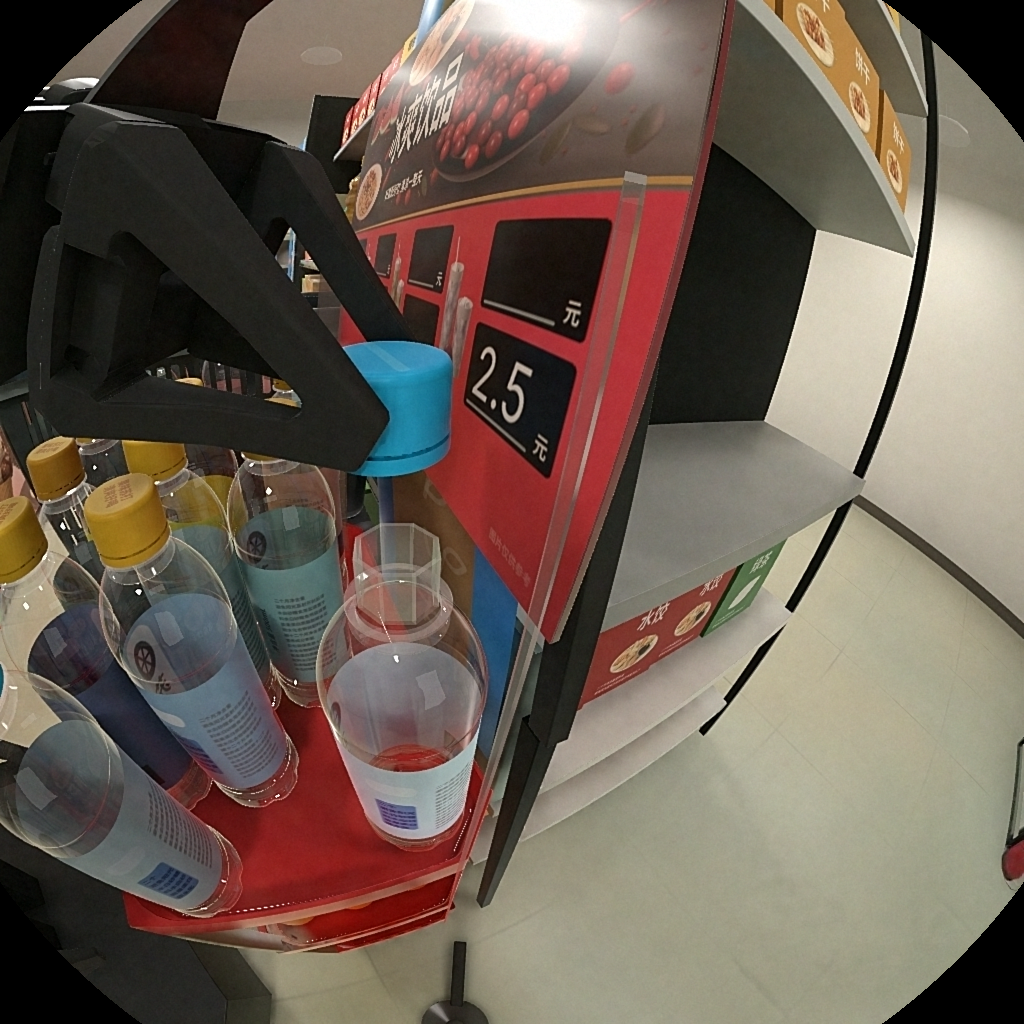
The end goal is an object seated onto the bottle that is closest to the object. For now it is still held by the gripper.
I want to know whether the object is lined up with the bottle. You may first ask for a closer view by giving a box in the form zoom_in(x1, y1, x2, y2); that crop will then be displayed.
zoom_in(230, 340, 570, 680)
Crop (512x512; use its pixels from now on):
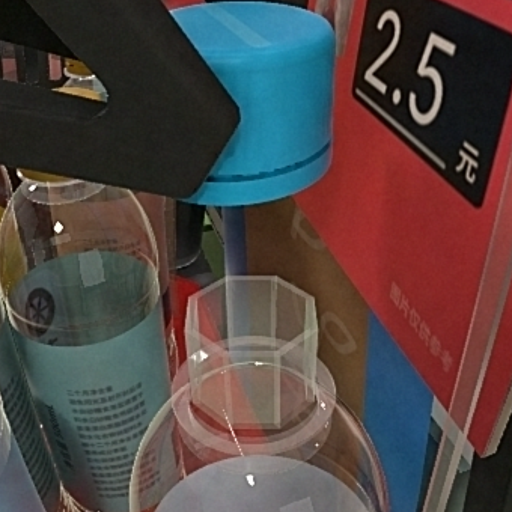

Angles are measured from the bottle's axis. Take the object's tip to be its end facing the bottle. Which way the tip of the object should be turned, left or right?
It should be turned to the left.

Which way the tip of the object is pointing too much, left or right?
It points too much to the right.

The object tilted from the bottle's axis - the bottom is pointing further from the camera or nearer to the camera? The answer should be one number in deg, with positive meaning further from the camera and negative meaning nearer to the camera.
3

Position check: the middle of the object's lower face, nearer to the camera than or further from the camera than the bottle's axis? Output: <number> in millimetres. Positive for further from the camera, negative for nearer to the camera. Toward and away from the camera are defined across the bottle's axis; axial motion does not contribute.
1.4

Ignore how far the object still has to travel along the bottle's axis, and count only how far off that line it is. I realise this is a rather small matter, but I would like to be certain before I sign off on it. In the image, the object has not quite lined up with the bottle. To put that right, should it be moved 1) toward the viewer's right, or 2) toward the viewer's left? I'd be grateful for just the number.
1

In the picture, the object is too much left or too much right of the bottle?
Too much left
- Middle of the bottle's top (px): x=251, y=313
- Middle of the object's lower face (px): x=234, y=154
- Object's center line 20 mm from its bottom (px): x=232, y=26
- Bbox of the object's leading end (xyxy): [138, 115, 331, 205]
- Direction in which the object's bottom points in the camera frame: [-0.11, 0.81, 0.58]
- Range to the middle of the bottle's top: 11.4 cm
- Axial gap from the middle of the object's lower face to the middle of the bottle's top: 29.1 mm
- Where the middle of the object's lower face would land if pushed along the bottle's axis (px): x=235, y=308
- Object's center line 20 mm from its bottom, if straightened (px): x=239, y=24
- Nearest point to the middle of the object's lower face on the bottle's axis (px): x=252, y=158
